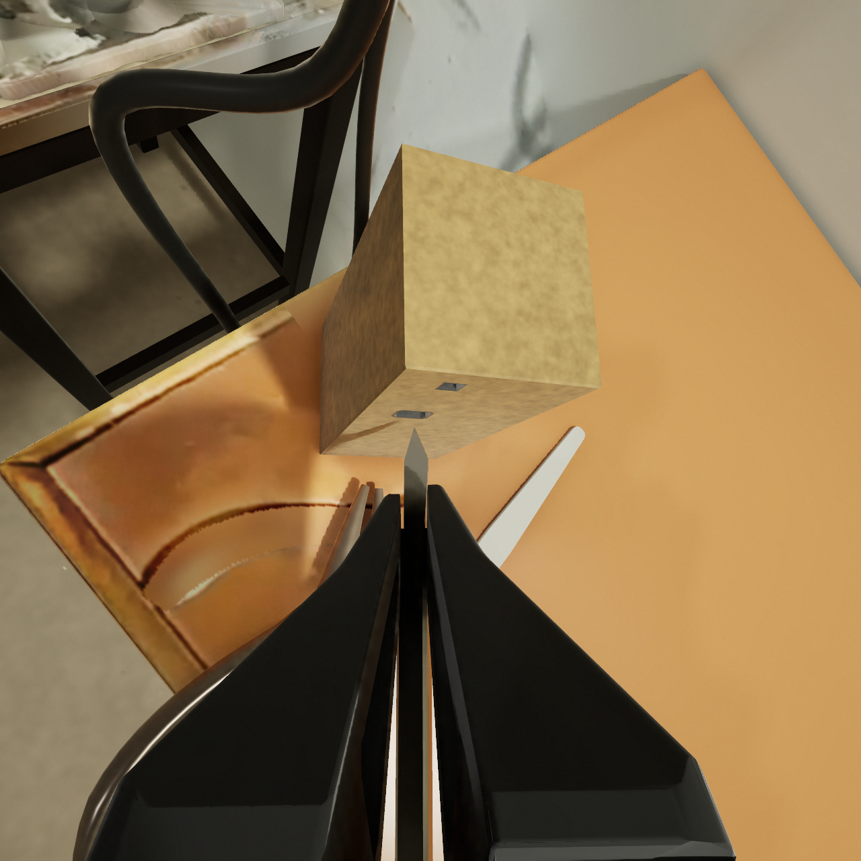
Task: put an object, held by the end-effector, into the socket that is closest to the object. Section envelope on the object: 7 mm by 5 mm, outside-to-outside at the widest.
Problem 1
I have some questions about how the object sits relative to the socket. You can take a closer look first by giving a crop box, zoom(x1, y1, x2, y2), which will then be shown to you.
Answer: zoom(280, 330, 490, 540)
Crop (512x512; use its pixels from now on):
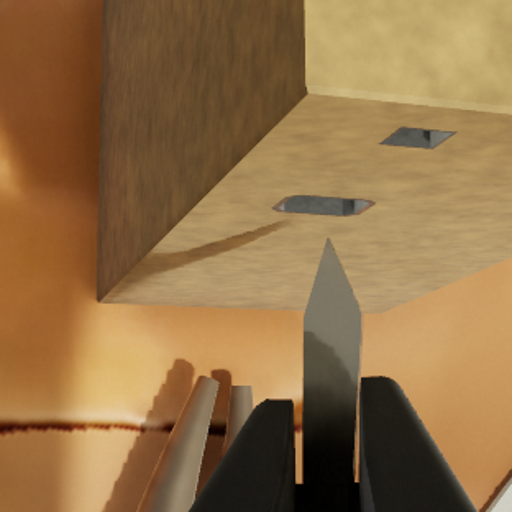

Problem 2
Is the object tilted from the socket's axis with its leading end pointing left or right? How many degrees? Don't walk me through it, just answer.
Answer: Right, 1°

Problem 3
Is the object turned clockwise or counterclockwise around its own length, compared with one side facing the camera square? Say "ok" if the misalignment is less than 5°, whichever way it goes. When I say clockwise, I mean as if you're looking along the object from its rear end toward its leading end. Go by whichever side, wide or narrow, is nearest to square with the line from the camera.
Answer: Counterclockwise

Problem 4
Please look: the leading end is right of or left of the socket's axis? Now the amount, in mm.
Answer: Right, 0.5 mm

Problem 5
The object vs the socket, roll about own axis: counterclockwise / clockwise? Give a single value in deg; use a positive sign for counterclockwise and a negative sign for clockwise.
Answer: 38

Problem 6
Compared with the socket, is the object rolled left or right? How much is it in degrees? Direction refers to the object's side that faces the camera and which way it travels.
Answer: Left, 38°
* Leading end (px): (329, 237)
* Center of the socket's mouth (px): (323, 206)
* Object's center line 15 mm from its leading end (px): (329, 389)
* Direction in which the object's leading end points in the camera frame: [0.00, -0.97, 0.22]
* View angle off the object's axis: 77°
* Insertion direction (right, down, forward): [-0.02, -0.98, 0.22]
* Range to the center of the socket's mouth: 12.6 cm
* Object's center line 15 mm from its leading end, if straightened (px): (332, 389)
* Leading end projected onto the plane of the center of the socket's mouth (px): (329, 206)
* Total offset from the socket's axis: 0.6 mm
